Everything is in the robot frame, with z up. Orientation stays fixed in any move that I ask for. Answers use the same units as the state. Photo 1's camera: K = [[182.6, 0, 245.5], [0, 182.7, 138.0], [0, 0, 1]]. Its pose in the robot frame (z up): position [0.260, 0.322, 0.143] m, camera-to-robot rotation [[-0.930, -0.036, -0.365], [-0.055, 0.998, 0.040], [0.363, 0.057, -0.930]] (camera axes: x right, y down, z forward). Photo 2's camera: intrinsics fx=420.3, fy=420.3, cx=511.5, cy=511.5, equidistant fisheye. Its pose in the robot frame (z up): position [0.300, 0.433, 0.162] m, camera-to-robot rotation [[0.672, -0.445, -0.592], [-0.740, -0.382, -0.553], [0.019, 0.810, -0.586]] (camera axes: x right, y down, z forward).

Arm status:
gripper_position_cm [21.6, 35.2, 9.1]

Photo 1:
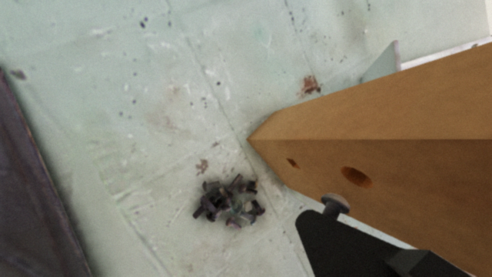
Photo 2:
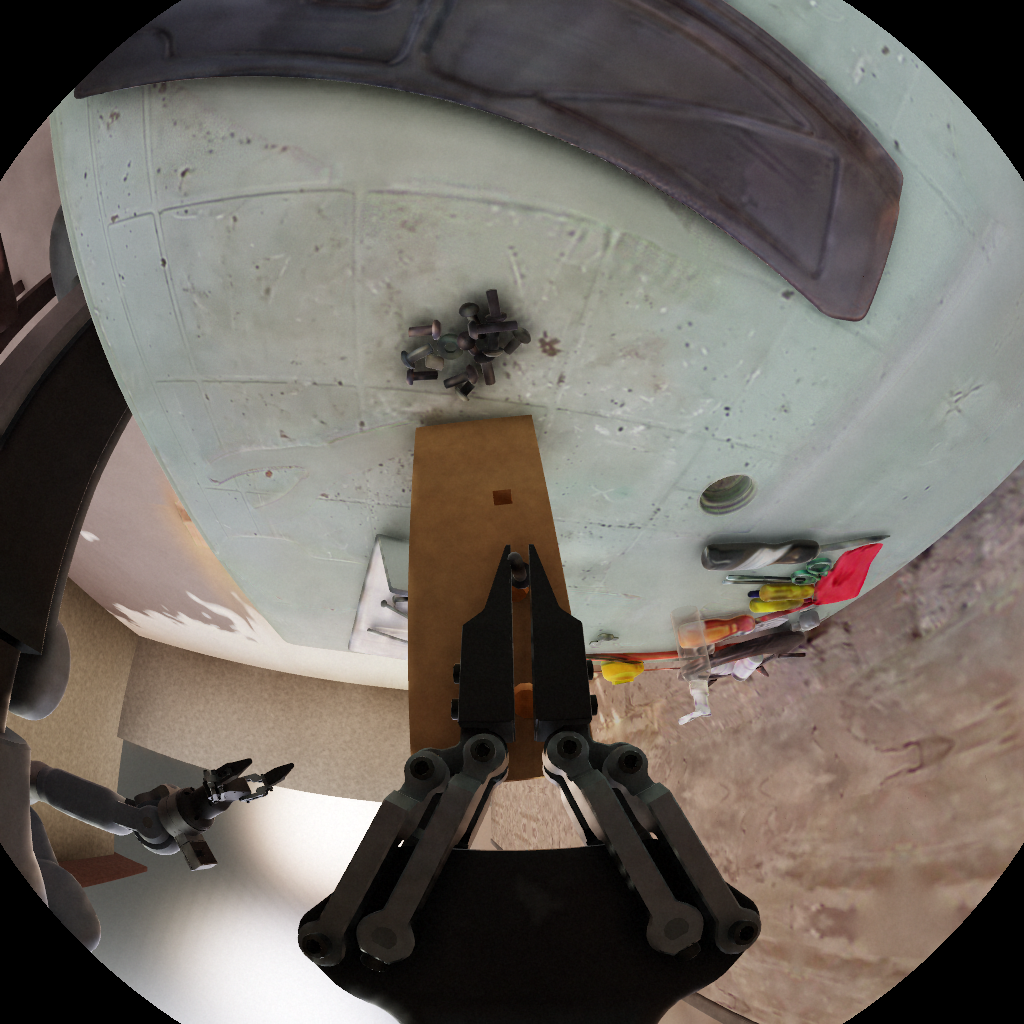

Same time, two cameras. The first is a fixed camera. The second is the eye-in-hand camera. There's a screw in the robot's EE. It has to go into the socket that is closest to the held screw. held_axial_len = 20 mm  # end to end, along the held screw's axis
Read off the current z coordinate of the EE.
9.1 cm
